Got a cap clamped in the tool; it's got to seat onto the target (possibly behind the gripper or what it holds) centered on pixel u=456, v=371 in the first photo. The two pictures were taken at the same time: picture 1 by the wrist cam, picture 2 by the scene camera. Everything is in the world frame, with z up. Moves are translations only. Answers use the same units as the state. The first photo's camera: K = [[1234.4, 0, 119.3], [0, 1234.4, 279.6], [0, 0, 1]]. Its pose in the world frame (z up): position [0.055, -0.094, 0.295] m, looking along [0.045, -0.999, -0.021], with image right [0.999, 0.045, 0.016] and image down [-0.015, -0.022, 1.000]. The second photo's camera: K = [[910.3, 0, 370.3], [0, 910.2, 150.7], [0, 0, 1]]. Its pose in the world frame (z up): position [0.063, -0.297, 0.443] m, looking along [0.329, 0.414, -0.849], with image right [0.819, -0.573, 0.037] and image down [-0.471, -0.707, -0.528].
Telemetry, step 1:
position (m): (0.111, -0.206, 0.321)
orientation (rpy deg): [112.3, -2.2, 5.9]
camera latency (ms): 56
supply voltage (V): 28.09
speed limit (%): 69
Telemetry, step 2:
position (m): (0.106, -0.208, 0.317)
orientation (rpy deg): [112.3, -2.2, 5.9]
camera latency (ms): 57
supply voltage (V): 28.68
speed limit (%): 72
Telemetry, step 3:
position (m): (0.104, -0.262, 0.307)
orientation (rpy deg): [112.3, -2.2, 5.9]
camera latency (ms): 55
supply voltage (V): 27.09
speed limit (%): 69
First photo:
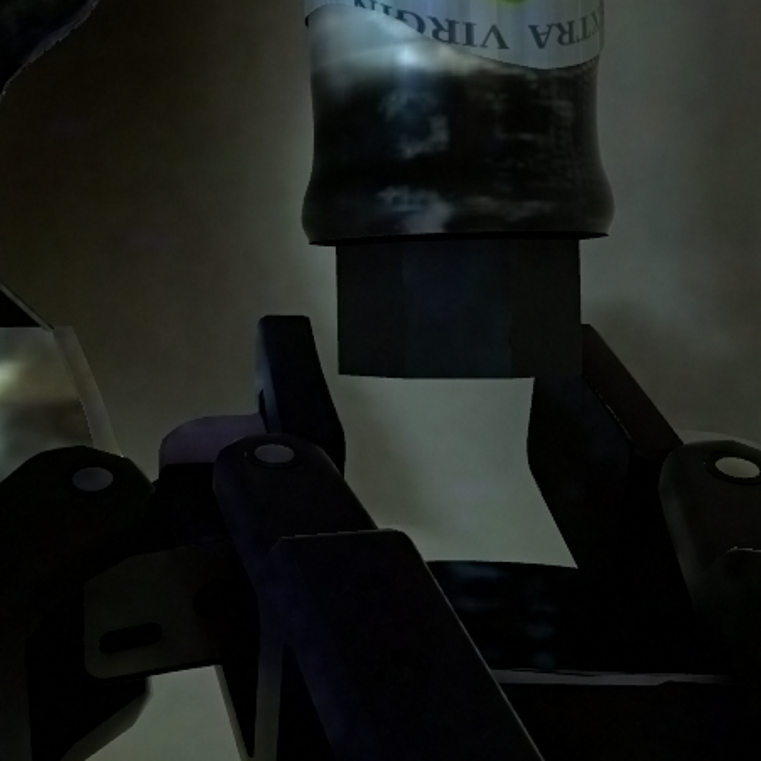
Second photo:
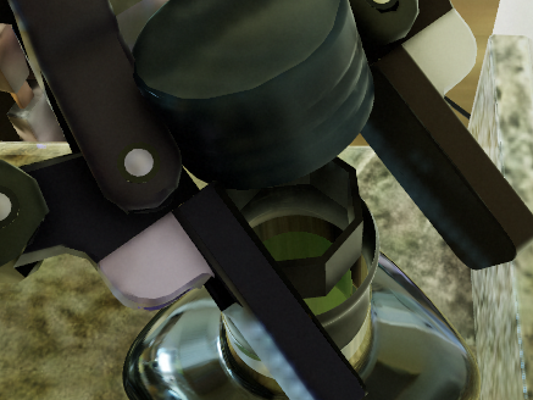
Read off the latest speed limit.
69%
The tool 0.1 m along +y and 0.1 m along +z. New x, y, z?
(0.104, -0.162, 0.407)
